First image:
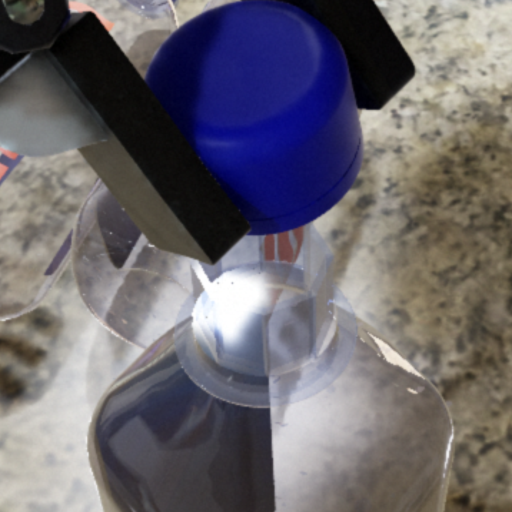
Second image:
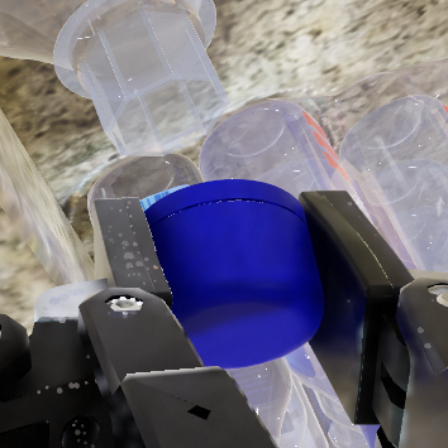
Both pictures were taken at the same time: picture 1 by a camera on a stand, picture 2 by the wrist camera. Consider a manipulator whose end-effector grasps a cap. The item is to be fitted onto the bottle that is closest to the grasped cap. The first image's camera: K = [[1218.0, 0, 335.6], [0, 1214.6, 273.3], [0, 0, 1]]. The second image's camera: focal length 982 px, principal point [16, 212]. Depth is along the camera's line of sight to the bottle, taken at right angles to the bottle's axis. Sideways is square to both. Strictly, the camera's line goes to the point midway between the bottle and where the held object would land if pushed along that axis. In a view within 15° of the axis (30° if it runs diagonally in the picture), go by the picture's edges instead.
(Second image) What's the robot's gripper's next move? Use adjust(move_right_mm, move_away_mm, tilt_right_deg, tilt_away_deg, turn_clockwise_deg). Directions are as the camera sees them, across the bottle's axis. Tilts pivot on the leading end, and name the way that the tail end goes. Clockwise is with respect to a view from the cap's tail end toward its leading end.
adjust(-0.1, -2.0, 11, 6, 0)
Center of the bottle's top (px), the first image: [262, 258]
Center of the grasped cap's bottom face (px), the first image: [268, 156]
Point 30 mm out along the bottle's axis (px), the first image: [255, 125]
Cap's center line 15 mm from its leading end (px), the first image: [247, 92]
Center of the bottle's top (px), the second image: [167, 117]
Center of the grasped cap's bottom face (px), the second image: [217, 229]
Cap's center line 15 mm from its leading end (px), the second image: [230, 306]
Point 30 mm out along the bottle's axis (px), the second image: [226, 251]
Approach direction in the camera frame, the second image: [-0.24, -0.80, 0.55]
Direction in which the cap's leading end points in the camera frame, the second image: [-0.02, -0.81, 0.58]
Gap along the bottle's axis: 24.4 mm
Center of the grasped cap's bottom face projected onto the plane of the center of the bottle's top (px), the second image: [170, 122]
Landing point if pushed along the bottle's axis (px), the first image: [273, 262]
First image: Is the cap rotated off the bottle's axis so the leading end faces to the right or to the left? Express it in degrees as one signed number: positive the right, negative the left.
+10.1
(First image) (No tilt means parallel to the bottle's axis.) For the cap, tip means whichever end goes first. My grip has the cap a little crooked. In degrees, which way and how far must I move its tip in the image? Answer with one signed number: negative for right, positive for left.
10.1°
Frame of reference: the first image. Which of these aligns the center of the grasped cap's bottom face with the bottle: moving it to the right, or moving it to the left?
Left
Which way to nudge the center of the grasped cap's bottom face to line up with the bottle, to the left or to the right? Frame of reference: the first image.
Left
